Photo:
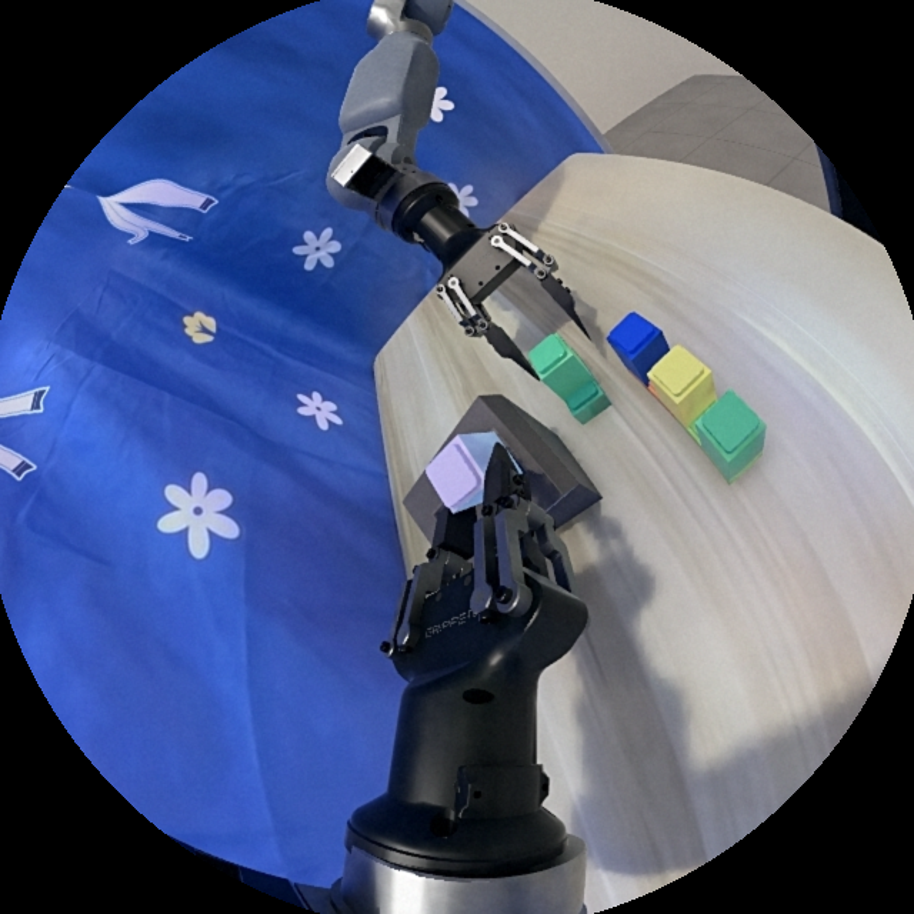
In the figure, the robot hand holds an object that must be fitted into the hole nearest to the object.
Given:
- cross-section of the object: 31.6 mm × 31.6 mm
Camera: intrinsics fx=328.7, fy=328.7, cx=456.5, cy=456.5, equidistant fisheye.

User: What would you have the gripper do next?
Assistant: Tilt the object's rear end 3.1° down in the image and 4.2° away from the camera, pivoting on its leading end. Twist it 5.1° counterclockwise, as seen from its rear end. Move the object 2 mm down in the image and 1 mm away from the camera. Then slide it straight in.

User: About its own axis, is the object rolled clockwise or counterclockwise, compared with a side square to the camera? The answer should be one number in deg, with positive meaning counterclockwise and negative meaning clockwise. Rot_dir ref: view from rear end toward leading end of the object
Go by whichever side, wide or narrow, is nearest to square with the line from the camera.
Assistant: 23.5
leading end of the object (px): x=491, y=466
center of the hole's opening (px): x=495, y=469
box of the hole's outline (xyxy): [466, 433, 527, 503]
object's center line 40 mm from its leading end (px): x=452, y=475
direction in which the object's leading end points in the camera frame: [0.61, -0.10, 0.79]
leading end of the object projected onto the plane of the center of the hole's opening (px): x=494, y=465
